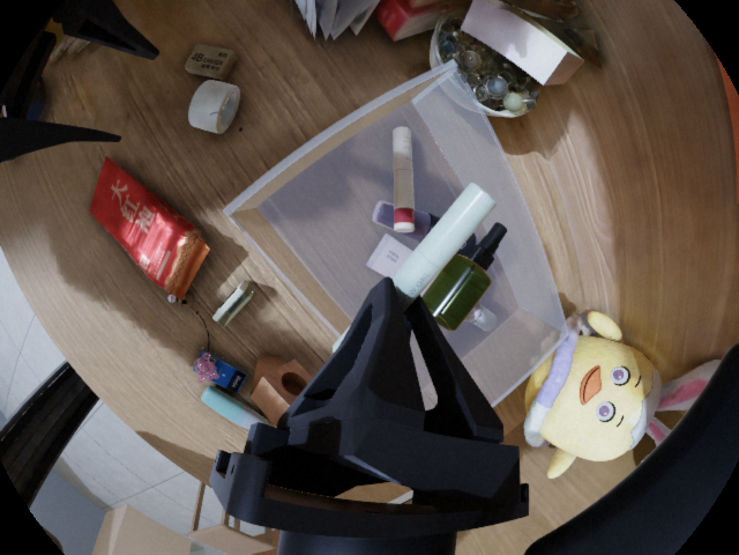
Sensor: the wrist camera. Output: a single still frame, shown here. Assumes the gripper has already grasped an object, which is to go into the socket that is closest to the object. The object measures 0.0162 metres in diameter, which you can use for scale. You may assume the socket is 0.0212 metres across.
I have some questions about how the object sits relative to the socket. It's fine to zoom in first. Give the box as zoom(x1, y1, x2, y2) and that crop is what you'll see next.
zoom(240, 290, 410, 460)
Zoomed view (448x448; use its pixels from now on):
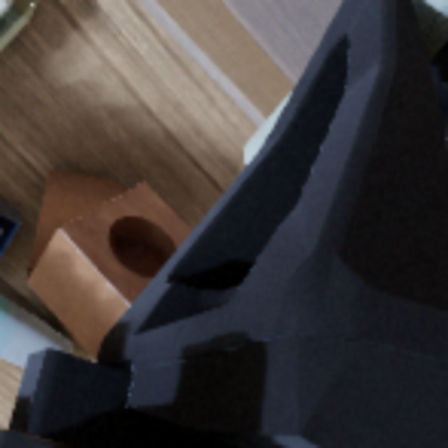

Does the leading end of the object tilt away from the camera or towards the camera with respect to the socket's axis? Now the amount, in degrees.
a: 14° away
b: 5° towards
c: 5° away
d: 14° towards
c

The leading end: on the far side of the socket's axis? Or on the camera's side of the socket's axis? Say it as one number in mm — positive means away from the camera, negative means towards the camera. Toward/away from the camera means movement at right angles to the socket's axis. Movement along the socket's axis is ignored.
-16
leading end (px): (275, 168)
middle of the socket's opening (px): (143, 246)
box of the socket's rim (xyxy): [108, 216, 177, 278]
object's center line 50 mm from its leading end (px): (419, 7)
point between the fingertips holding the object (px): (410, 3)
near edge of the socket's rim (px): (125, 267)
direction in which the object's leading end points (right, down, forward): [-0.56, 0.71, 0.42]
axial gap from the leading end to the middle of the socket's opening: 61 mm
